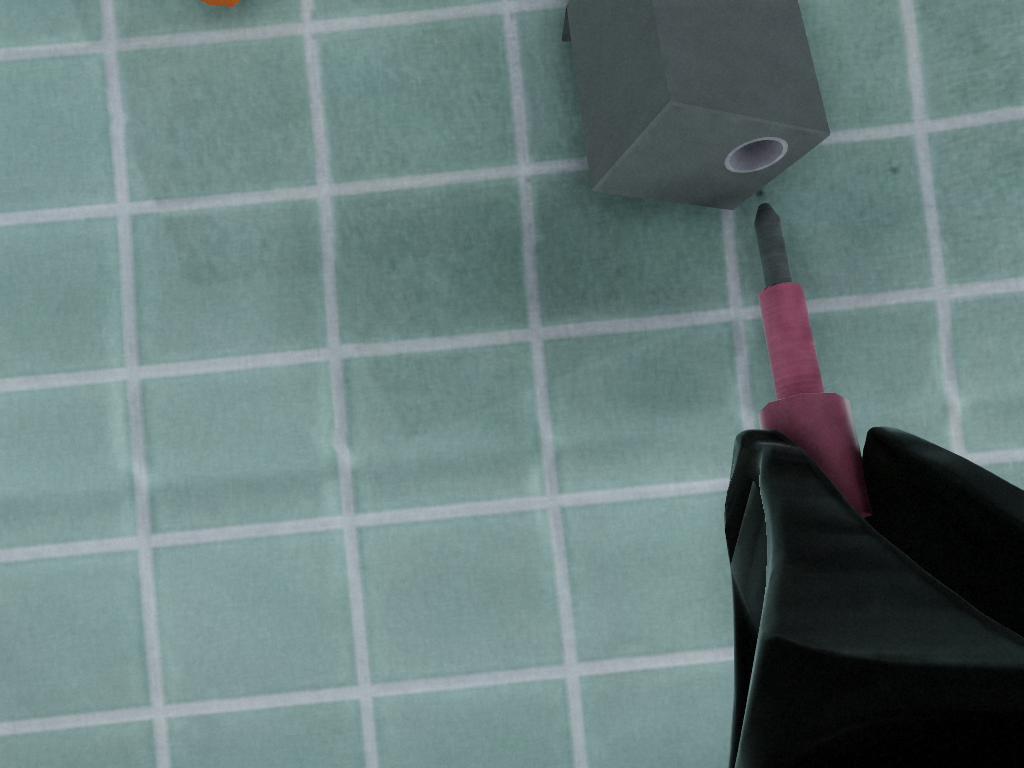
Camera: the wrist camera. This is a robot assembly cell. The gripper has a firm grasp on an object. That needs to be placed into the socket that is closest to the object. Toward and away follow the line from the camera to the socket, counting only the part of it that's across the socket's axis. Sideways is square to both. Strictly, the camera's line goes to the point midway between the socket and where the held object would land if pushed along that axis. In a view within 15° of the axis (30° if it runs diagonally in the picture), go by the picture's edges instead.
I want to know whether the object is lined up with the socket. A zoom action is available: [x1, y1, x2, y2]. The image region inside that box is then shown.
[600, 50, 880, 330]
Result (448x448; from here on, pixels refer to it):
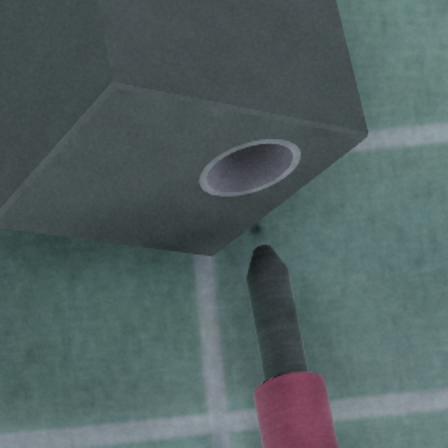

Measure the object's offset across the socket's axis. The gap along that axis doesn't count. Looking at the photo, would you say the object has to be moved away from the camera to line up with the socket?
No

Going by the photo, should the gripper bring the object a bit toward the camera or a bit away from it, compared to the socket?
A bit toward the camera, 10 mm.

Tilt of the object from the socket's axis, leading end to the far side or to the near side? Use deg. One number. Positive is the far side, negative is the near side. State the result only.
6

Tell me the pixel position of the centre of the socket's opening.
[249, 168]

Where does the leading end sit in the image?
[262, 248]

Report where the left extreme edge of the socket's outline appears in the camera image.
[206, 181]

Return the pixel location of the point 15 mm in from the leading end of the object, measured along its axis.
[282, 354]

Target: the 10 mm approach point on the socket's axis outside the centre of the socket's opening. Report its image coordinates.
[265, 245]

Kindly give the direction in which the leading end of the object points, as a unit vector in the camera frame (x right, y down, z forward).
[-0.03, -0.94, 0.35]

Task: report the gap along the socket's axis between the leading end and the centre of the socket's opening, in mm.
5

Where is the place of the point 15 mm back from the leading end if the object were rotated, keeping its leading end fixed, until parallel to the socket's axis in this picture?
[285, 359]

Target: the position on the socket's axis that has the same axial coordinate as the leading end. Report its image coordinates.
[257, 209]
